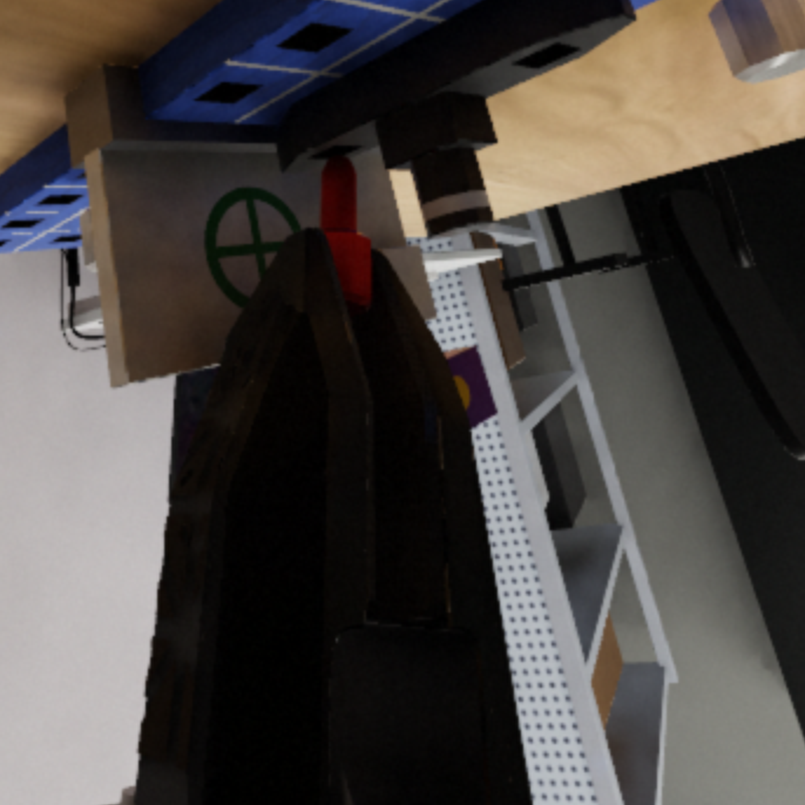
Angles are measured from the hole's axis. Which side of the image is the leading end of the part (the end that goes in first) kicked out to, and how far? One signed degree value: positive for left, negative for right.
-12°
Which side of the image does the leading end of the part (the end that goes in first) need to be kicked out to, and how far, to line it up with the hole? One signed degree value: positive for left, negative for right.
12°
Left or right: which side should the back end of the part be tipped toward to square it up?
Right
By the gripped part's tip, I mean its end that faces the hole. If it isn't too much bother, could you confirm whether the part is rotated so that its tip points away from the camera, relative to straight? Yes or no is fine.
Yes
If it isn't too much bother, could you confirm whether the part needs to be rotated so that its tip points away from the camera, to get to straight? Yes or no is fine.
No
